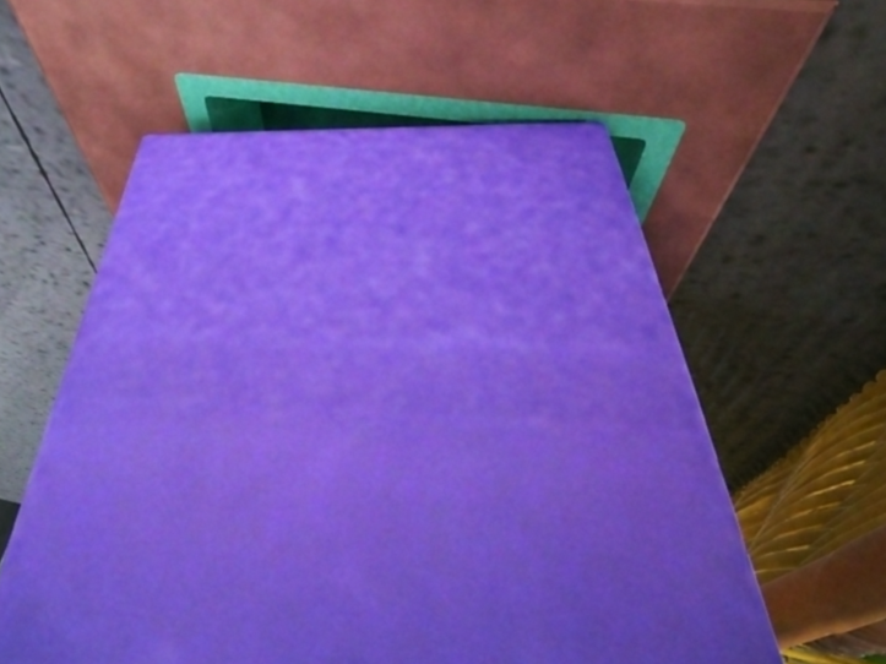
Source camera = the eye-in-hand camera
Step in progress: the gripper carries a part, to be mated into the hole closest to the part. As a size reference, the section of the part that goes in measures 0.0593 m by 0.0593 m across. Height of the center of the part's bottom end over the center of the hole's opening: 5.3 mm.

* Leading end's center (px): [375, 261]
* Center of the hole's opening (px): [407, 251]
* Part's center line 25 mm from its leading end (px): [375, 410]
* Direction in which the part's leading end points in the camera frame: [0.03, -0.76, 0.65]
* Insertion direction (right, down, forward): [0.21, -0.74, 0.64]
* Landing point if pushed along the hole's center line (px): [380, 236]

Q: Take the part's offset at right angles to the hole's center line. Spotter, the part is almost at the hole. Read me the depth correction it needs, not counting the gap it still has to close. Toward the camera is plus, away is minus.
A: -2.5 mm

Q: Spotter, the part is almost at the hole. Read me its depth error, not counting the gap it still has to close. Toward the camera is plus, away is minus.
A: +2.5 mm

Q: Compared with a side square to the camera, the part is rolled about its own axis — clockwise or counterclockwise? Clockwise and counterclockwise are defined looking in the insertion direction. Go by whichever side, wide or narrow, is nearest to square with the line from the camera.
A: Counterclockwise

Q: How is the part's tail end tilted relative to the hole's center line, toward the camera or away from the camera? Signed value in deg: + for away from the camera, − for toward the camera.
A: -1.1

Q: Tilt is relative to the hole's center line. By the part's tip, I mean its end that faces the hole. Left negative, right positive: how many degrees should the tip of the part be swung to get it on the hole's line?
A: 10.4°
